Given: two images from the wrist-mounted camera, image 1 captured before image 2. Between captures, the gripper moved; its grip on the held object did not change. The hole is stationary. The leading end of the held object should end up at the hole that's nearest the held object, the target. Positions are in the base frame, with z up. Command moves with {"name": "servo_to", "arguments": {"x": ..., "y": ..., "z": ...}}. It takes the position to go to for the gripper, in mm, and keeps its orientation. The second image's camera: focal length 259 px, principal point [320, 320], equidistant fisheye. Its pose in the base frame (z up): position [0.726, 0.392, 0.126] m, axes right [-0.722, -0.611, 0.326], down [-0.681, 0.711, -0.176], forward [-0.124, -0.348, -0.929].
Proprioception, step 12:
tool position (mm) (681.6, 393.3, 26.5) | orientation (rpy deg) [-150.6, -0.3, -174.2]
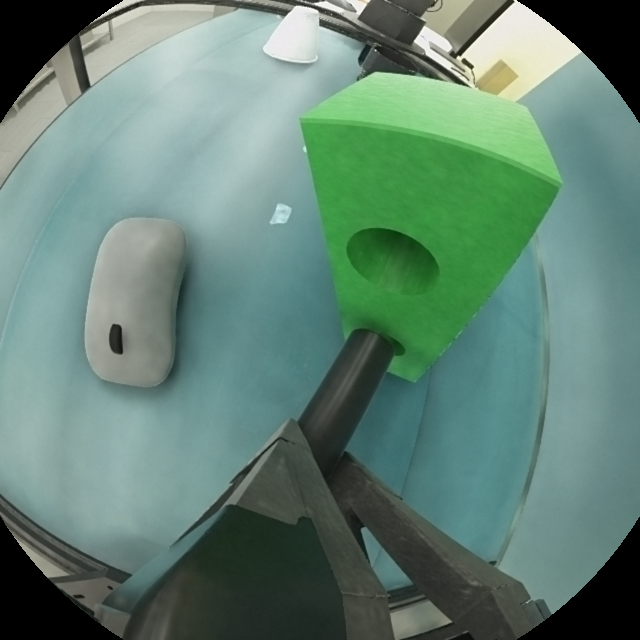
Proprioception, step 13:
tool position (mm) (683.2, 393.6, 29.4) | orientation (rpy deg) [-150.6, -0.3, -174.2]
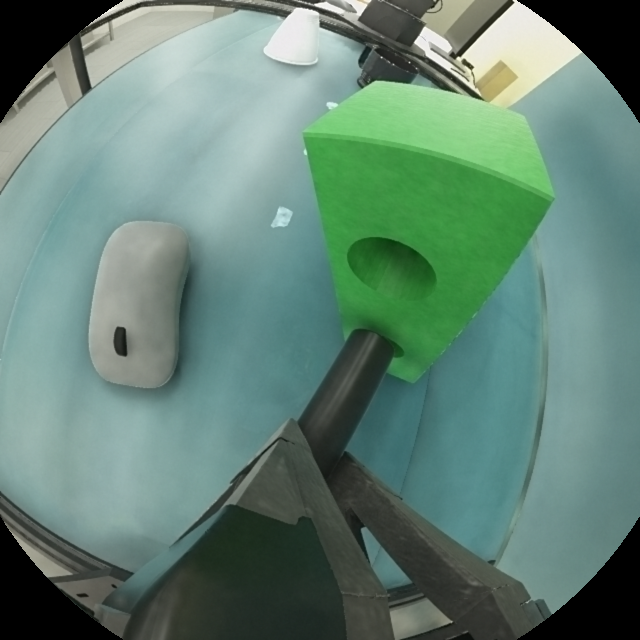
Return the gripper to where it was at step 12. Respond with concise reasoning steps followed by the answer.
Now at (683.2, 393.6, 29.4)
Move by (-1.6, -0.3, -2.9)
x: 683.2 - 1.6 = 681.6
y: 393.6 - 0.3 = 393.3
z: 29.4 - 2.9 = 26.5
So: {"name": "servo_to", "arguments": {"x": 681.6, "y": 393.3, "z": 26.5}}
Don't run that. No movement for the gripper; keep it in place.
{"name": "servo_to", "arguments": {"x": 683.2, "y": 393.6, "z": 29.4}}
